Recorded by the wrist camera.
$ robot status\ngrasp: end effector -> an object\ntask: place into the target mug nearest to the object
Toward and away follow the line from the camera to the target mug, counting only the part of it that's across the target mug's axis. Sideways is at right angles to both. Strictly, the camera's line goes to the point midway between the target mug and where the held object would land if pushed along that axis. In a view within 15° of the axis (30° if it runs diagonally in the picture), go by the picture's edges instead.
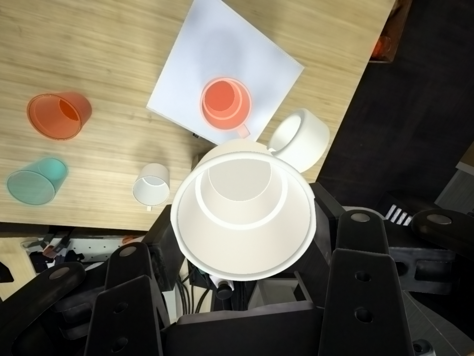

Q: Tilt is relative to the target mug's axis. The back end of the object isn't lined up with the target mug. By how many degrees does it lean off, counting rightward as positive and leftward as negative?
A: -5°
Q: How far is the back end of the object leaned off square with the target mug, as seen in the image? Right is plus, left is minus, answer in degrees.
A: -5°
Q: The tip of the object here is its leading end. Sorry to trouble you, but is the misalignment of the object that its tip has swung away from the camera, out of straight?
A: Yes
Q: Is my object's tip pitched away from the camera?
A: Yes.
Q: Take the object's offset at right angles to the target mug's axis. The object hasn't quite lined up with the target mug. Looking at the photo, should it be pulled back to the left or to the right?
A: It should be pulled back to the right.
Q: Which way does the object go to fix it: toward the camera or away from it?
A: Toward the camera, 7.7 mm.
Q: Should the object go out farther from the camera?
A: No
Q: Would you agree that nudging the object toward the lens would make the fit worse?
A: No
